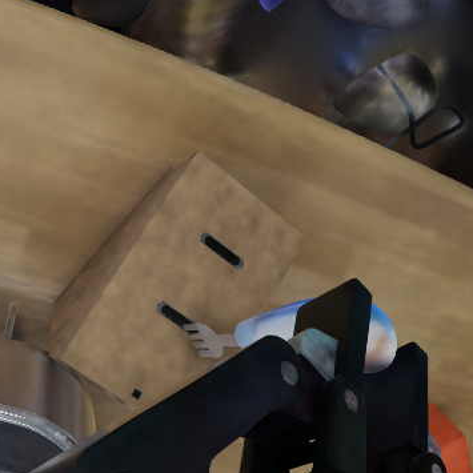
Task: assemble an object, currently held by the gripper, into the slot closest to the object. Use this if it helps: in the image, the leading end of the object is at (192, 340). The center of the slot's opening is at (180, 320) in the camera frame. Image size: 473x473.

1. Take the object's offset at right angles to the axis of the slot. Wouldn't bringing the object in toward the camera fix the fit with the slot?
Yes
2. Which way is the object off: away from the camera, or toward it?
away
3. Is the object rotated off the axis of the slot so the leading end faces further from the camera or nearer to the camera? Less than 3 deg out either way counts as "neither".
neither
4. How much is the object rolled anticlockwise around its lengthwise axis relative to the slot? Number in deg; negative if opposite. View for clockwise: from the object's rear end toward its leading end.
-27
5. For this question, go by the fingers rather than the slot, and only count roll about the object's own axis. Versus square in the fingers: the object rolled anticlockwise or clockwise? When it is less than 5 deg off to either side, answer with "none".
Clockwise
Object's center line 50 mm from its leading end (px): (237, 339)
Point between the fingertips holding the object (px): (364, 330)
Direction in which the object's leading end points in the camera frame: [-0.54, 0.15, 0.83]
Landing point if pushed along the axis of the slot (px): (191, 340)
